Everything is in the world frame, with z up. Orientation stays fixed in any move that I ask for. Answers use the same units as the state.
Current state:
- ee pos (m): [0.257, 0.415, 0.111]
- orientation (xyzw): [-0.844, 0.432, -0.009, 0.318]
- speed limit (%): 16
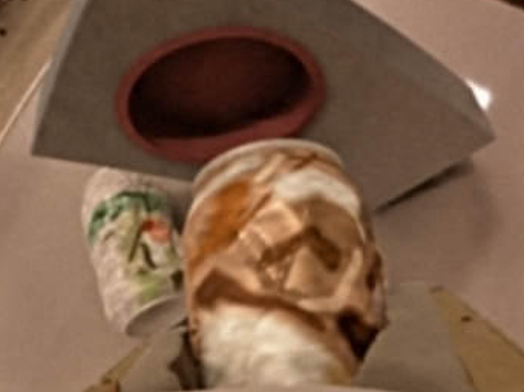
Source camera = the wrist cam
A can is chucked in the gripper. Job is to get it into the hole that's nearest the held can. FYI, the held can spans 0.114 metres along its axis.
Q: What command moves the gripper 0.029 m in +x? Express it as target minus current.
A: [0.029, 0.000, 0.000]
